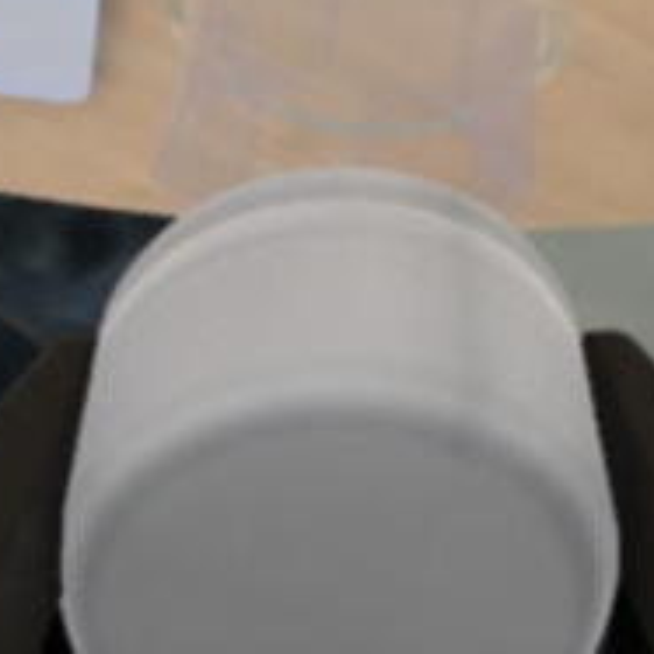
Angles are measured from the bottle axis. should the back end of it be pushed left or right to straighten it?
left

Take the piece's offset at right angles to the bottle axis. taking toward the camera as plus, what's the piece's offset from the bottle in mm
-5.3 mm

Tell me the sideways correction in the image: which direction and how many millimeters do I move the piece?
Left, 1.2 mm

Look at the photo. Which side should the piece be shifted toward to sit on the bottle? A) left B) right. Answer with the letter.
A

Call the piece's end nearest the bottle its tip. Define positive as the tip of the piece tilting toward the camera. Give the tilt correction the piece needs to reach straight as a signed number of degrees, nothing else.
20

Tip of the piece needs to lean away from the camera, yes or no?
No

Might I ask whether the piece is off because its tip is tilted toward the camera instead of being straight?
No
